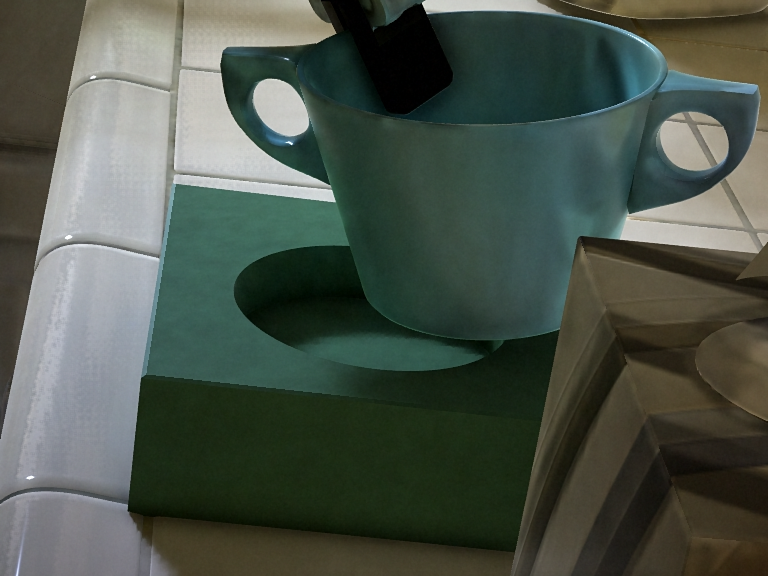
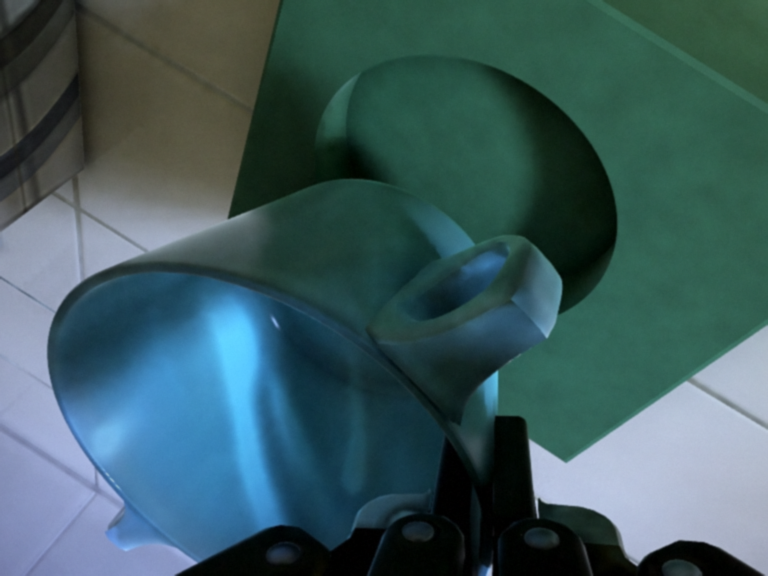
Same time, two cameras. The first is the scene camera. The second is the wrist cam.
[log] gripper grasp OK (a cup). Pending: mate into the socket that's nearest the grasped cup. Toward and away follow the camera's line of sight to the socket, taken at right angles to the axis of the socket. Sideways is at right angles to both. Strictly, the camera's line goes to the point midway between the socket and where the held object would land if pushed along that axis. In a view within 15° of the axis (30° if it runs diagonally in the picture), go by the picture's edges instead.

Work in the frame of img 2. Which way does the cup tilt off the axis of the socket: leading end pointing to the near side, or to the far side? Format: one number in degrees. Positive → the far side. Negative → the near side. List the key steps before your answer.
Leading end at [377, 288]
50 mm back along its center line: [289, 419]
If it were straight, that would be at [275, 432]
The difference has a component of 16.1 px to the near side
At about 2.03 px/mm, that's 16.1 / 2.03 = 7.9 mm
Its back end leans asin(7.9 / 50) = 9° that way, so its leading end points to the far side
So: 9
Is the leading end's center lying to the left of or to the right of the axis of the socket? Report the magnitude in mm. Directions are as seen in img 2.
4.0 mm left
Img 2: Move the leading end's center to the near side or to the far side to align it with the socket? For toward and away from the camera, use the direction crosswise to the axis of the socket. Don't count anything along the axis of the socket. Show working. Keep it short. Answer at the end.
Img 2: leading end at [377, 288], socket at [453, 206]
Img 1: leading end at [483, 291], socket at [371, 304]
Let g be the gap along the axis, d the offset away from img 2's camera, and s the offset to the right in img 2
s ≈ -4.0 mm
In img 2 it looks 28.9 mm out along the axis: 0.68 g + 0.73 d + 0.01 s = 28.9
In img 1 it looks 29.9 mm across the axis (right is positive): 1.0 d - 0.04 s = 29.9
Solving: g = 10.6 mm, d = 29.7 mm
So: near side
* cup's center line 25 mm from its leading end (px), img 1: [483, 206]
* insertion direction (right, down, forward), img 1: [-0.14, 0.90, 0.42]
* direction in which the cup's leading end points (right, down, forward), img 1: [0.02, 0.91, 0.41]
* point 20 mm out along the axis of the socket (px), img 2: [418, 257]
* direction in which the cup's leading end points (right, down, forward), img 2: [0.37, -0.56, 0.74]
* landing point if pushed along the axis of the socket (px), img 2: [394, 263]
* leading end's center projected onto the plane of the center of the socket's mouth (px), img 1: [477, 325]
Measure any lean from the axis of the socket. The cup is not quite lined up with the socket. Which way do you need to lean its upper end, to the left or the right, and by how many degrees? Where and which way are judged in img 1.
To the right, 9°
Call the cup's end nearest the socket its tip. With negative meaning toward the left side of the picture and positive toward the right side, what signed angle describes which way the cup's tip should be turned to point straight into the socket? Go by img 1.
-9°
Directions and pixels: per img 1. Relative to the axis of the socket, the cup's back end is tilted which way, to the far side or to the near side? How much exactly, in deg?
0°
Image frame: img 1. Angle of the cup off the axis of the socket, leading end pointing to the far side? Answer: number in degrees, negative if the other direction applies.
0
